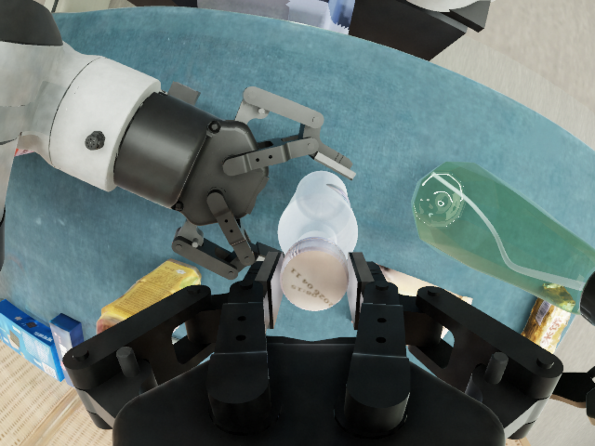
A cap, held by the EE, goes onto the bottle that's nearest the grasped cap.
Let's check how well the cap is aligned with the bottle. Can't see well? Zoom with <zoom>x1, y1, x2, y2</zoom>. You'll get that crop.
<zoom>260, 180, 390, 310</zoom>
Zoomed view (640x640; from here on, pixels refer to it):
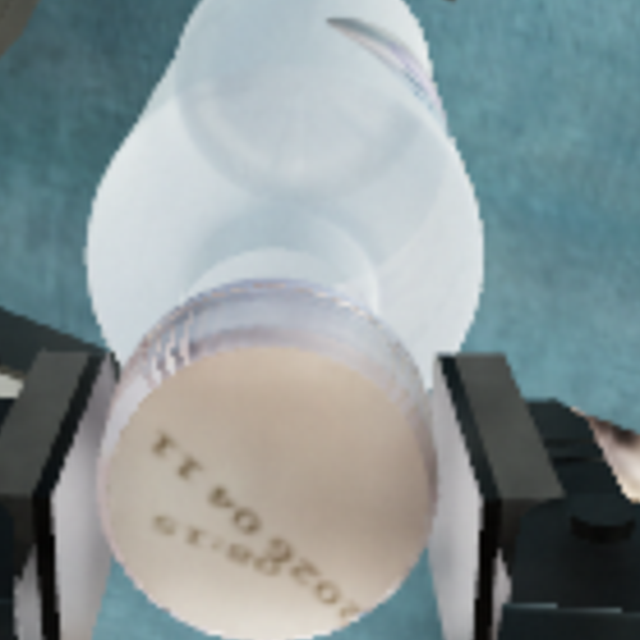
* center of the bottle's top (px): (275, 348)
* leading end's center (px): (271, 432)
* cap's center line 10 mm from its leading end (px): (270, 465)
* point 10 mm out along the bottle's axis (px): (272, 377)
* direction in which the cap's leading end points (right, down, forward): [0.06, -0.18, 0.98]
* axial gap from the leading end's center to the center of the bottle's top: 27.5 mm
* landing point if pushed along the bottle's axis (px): (277, 344)
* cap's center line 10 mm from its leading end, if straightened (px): (268, 471)
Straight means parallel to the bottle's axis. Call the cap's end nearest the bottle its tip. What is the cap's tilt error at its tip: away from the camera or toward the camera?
The tip is off by 4° away from the camera.
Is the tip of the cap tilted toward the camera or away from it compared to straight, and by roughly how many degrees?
Away from the camera, 4°
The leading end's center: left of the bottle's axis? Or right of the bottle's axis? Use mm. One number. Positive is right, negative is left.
0.3
